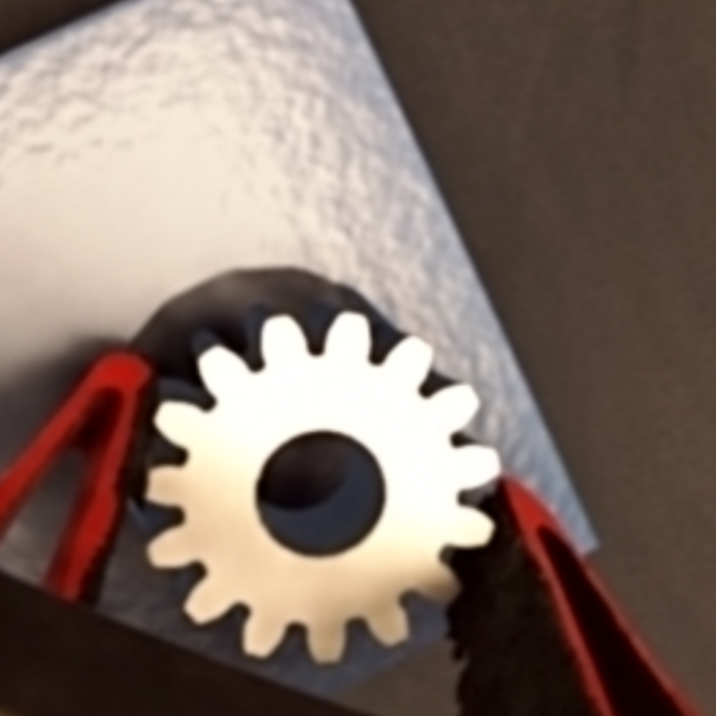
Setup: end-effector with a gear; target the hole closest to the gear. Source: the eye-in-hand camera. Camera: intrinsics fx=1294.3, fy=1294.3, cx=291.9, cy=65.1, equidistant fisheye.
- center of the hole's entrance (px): (267, 425)
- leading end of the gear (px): (294, 456)
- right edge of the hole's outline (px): (425, 418)
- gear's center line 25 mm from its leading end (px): (321, 493)
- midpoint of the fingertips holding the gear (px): (323, 443)
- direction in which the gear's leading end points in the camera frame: [-0.12, 0.13, 0.98]
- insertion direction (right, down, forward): [-0.19, 0.08, 0.98]
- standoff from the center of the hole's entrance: 4.0 mm
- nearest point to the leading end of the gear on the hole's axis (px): (273, 431)
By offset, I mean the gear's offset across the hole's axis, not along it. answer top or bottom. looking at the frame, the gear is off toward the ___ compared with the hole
bottom
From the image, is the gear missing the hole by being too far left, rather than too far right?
No
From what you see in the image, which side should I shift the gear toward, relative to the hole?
The left
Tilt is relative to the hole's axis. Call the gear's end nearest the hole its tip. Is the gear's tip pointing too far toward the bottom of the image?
Yes
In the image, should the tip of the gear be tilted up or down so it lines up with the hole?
up
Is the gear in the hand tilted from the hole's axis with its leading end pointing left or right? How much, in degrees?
right, 4°
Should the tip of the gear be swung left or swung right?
It should be swung left.
